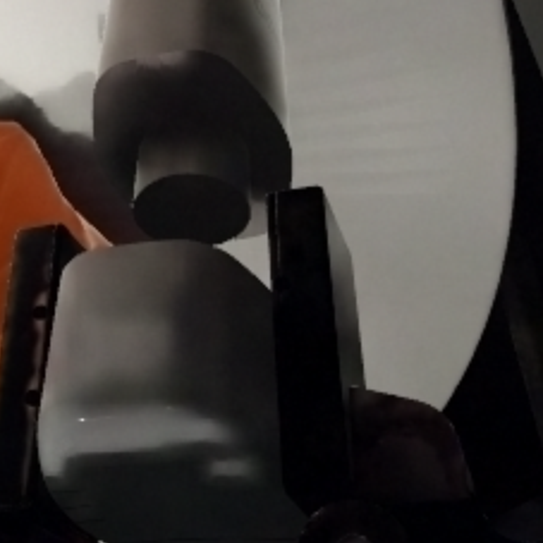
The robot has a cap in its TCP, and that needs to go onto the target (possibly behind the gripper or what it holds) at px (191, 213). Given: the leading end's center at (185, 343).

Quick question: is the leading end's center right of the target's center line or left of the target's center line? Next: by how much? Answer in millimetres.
0.1 mm right
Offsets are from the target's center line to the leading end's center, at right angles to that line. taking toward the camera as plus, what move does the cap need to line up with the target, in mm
-1.6 mm
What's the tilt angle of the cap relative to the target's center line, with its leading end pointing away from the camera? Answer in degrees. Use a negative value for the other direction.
-1
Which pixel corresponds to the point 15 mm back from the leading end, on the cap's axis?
(179, 454)
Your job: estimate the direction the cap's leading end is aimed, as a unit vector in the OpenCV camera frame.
[0.09, -0.68, 0.73]
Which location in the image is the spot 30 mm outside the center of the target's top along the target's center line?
(182, 396)
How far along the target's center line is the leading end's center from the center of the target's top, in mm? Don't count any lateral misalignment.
23.3 mm
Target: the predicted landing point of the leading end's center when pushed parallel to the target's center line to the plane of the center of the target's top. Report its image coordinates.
(192, 207)
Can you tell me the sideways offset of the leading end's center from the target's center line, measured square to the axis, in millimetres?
1.6
